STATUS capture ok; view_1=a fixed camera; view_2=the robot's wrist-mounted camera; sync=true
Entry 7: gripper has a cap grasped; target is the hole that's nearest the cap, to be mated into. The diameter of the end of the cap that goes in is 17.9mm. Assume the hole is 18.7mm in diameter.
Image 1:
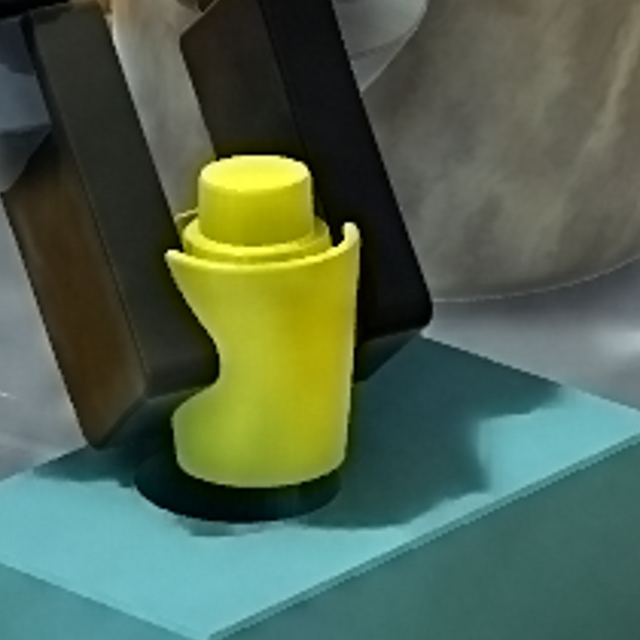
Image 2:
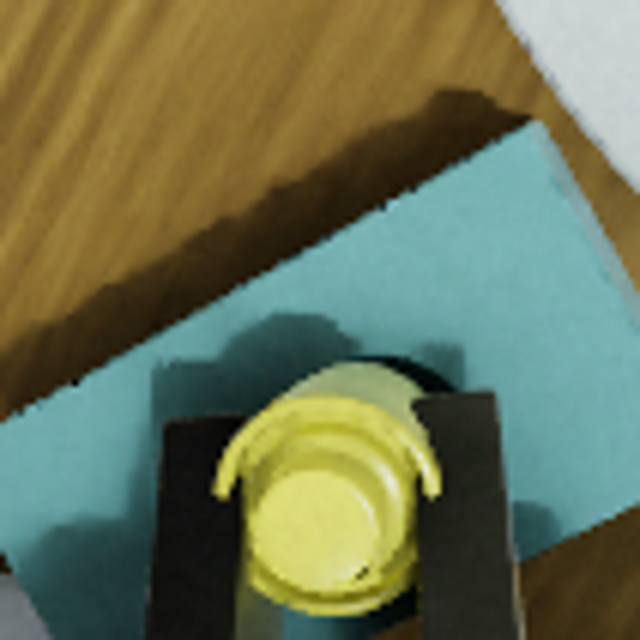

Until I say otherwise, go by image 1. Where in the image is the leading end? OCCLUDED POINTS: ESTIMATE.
[261, 456]

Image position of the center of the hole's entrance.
[237, 480]

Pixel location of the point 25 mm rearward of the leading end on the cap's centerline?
[255, 195]

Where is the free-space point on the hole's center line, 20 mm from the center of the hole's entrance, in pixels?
[244, 275]

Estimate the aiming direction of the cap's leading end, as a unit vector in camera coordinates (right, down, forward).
[0.00, 0.95, 0.30]

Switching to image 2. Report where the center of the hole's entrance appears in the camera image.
[381, 453]

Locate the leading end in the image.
[359, 443]

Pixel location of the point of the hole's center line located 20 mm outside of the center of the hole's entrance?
[345, 504]

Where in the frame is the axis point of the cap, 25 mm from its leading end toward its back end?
[319, 522]

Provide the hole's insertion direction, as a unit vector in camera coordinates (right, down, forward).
[0.23, -0.09, 0.97]

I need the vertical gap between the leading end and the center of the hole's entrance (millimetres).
2.8 mm

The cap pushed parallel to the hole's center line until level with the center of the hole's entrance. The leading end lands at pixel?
[364, 437]

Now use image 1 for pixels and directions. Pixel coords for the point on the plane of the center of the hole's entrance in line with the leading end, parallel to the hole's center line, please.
[260, 485]

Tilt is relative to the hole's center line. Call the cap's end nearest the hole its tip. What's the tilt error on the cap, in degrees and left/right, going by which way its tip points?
3.0° right

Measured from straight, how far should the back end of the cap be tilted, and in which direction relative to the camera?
1.6°, toward the camera

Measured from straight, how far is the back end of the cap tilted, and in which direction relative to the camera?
1.6°, away from the camera
